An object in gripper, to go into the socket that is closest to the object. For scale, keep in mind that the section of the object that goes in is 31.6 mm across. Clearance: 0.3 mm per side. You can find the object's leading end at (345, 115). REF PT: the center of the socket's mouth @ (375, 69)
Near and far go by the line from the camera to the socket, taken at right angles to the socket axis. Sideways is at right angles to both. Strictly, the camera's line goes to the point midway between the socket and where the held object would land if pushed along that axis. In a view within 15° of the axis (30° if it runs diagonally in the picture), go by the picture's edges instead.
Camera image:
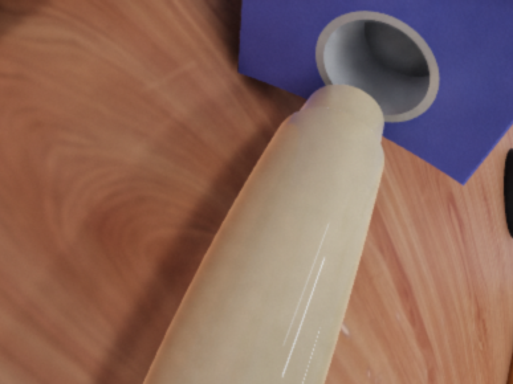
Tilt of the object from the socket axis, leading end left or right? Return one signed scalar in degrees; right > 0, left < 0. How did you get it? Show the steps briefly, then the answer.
Leading end at (345, 115)
50 mm back along its center line: (299, 223)
If it were straight, that would be at (261, 214)
The difference has a component of 34.0 px right
At about 4.08 px/mm, that's 34.0 / 4.08 = 8.3 mm
Its rear end leans asin(8.3 / 50) = 10° that way, so its leading end points left
Answer: -10
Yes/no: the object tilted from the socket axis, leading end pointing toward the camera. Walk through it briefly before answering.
Leading end at (345, 115)
50 mm back along its center line: (299, 223)
If it were straight, that would be at (261, 214)
The difference has a component of 12.6 px toward the camera
At about 2.22 px/mm, that's 12.6 / 2.22 = 5.7 mm
Its rear end leans asin(5.7 / 50) = 7° that way, so its leading end points away from the camera
Answer: no
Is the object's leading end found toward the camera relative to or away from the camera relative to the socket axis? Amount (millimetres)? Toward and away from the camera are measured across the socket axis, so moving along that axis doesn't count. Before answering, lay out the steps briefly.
Leading end at (345, 115), socket at (375, 69)
Gap along the axis ≈ 3.5 mm
Pushed straight in, it lands at (349, 111)
Its miss has a component of 48.7 px away from the camera
Scale that way ≈ 2.51 px/mm
Offset = 48.7 / 2.51 = 19.4 mm
Answer: 19.4 mm away
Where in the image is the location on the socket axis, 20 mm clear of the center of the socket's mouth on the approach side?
(347, 96)
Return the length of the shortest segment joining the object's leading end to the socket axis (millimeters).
19.7
